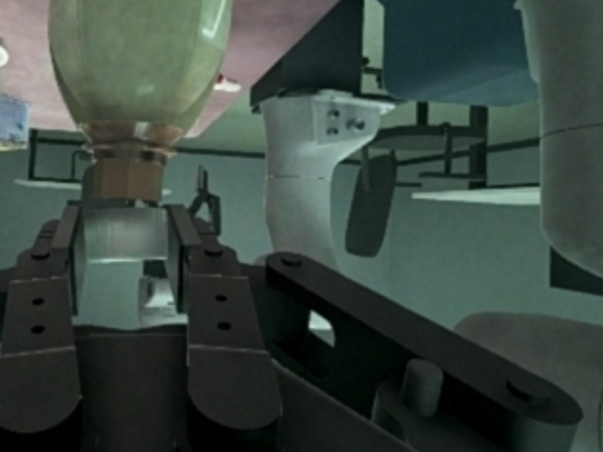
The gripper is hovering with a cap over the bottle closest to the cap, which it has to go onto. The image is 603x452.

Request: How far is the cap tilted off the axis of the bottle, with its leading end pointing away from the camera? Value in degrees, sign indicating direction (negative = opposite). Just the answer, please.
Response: 7
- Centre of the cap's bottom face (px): (125, 212)
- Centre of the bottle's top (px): (127, 199)
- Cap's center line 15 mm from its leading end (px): (127, 256)
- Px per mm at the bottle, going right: 2.9
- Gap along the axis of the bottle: 4.4 mm
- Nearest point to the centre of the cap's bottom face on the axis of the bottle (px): (126, 212)
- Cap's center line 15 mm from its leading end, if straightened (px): (122, 256)
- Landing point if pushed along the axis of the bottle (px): (126, 199)
